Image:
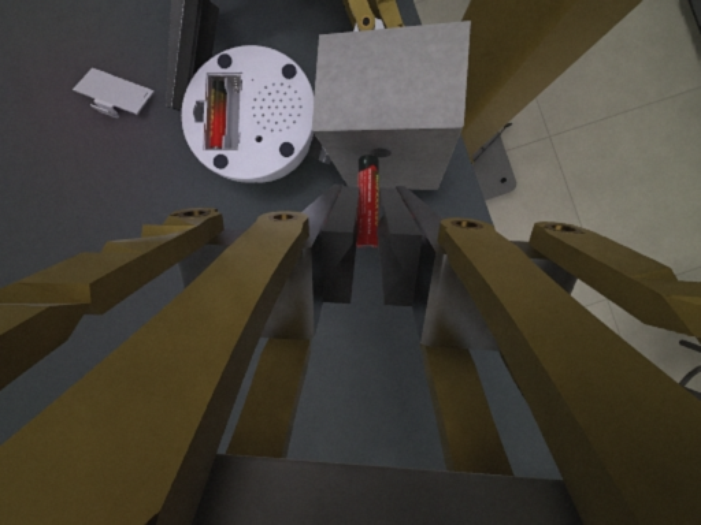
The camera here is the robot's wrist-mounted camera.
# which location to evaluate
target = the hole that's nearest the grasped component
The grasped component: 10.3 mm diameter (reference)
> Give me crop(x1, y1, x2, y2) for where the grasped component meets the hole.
crop(300, 110, 440, 250)
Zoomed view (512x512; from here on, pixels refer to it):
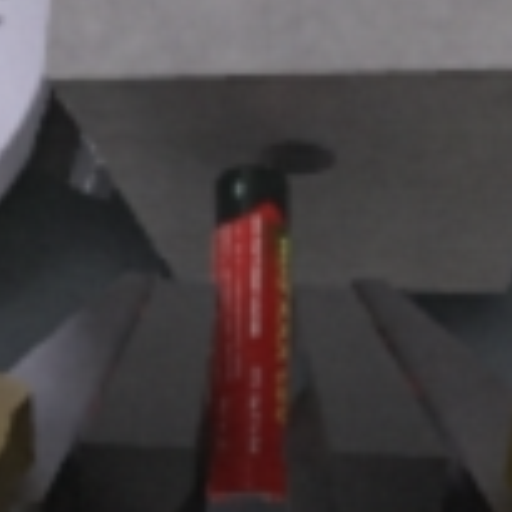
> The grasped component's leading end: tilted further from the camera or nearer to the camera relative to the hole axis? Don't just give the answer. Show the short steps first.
If it were straight, the grasped component would be seen about 67° from end-on
It's seen about 63° from end-on
Its rear end leans 67 - 63 = 4° nearer to the camera, so its leading end points further from the camera
Answer: Further
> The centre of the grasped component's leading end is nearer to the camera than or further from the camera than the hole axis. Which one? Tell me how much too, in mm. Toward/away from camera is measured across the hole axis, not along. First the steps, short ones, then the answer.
Leading end at (251, 175), hole at (296, 158)
Gap along the axis ≈ 5.8 mm
Pushed straight in, it lands at (254, 132)
Its miss has a component of 24.4 px nearer to the camera
Scale that way ≈ 3.18 px/mm
Offset = 24.4 / 3.18 = 7.7 mm
Answer: 7.7 mm nearer
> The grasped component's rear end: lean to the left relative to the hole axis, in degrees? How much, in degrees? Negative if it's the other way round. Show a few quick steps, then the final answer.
Leading end at (251, 175)
30 mm back along its center line: (248, 392)
If it were straight, that would be at (235, 395)
The difference has a component of 13.7 px to the right
At about 7.61 px/mm, that's 13.7 / 7.61 = 1.8 mm
Its rear end leans asin(1.8 / 30) = 3° that way, so its leading end points to the left
Answer: -3
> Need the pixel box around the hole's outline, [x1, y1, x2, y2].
[256, 141, 336, 175]
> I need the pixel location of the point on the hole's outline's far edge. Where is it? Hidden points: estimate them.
(294, 175)
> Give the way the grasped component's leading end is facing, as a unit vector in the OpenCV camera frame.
[0.02, -0.99, 0.11]
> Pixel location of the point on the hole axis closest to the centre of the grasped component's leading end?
(293, 199)
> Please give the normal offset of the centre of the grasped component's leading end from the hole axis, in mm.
9.7
